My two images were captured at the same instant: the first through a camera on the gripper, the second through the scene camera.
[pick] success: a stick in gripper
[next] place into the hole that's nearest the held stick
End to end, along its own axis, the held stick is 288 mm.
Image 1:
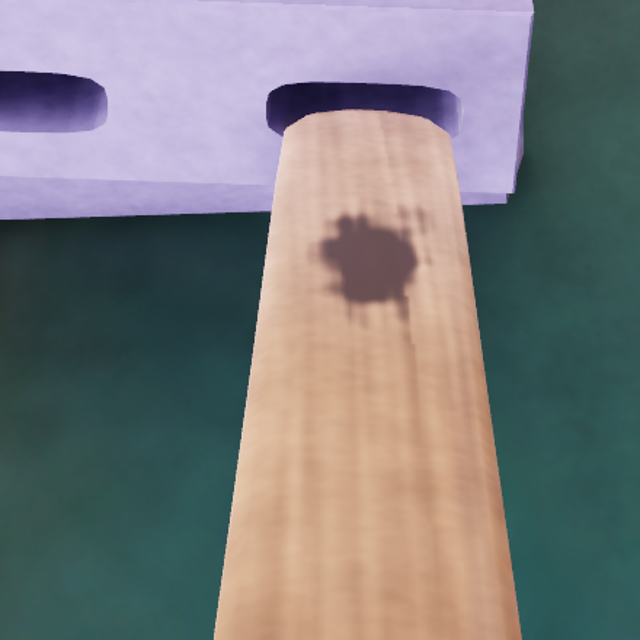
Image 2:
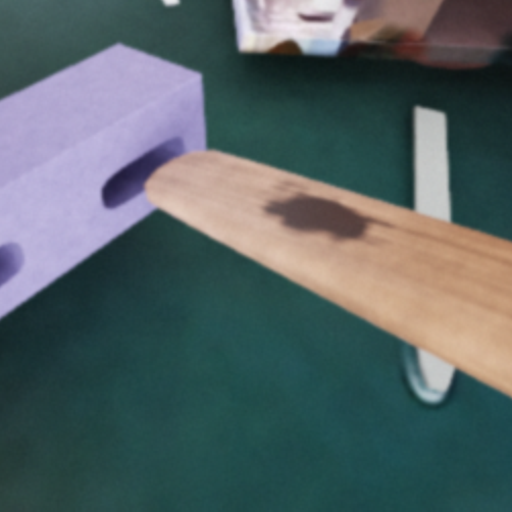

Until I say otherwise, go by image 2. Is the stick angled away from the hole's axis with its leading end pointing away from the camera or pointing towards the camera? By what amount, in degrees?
away, 4.2 degrees
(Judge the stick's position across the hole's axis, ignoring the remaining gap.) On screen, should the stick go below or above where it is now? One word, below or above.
below
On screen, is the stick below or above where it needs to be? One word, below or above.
above
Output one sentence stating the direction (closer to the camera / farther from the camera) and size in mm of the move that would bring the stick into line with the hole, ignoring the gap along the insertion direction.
Move it 3.0 mm farther from the camera.
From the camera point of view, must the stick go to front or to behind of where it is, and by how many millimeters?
To behind, 3.0 mm
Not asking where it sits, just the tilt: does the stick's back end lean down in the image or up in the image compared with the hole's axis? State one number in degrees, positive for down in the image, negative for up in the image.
-3.5
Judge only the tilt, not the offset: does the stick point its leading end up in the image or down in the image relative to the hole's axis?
down
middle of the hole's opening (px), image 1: (364, 113)
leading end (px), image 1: (367, 115)
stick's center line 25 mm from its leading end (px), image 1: (367, 211)
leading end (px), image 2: (164, 167)
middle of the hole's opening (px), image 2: (145, 171)
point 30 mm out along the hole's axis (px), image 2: (242, 223)
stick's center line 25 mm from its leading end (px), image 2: (248, 202)
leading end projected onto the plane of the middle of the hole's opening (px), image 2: (144, 157)
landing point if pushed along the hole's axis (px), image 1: (367, 88)
